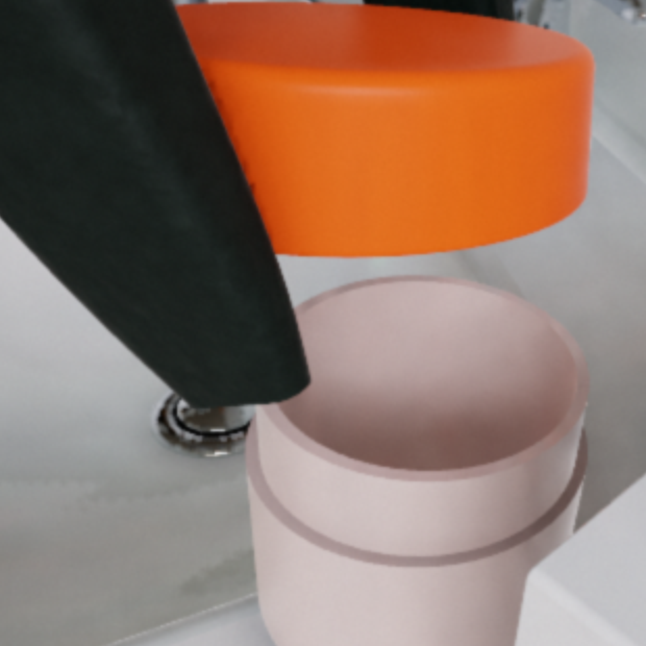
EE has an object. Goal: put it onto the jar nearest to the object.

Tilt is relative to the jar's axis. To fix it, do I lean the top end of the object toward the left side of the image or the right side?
Right side

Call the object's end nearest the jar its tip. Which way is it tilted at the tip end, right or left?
right

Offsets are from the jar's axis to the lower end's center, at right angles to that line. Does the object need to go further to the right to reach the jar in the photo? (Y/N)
Y

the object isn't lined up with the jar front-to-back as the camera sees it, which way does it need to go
back, away from the camera

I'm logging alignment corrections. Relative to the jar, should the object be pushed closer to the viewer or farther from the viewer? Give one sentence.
It should be pushed farther from the viewer.

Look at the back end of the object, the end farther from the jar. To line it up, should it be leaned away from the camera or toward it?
Toward it

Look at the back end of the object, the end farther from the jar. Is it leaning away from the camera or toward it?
Away
